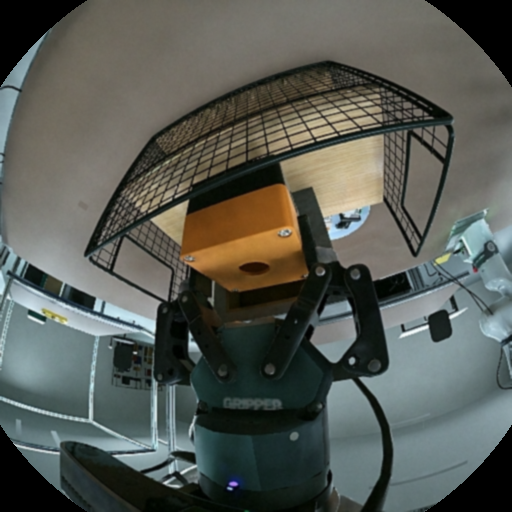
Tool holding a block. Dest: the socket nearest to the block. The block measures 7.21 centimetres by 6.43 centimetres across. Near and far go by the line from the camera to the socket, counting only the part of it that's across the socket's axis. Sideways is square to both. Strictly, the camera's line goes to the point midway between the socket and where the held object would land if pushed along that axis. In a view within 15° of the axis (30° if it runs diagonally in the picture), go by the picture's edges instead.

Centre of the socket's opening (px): (266, 266)
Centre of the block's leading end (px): (267, 252)
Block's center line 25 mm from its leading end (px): (257, 239)
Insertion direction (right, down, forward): [0.39, 0.49, 0.78]
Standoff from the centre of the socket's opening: 5.3 mm
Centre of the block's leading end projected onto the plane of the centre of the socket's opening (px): (269, 255)
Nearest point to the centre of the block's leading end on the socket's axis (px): (264, 263)
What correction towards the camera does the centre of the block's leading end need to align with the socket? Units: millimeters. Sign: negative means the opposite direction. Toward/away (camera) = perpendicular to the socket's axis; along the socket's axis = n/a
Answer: +7.4
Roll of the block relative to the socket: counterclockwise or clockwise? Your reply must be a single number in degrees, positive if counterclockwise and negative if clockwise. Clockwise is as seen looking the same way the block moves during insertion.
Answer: -1
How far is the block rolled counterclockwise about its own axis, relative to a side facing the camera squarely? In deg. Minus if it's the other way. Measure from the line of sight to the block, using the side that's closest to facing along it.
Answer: -26
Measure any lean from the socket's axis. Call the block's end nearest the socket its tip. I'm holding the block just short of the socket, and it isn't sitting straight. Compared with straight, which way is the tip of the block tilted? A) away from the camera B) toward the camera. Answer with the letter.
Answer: A
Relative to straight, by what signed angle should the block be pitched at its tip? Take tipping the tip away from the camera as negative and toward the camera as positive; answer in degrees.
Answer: +5°
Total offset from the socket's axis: 11.0 mm
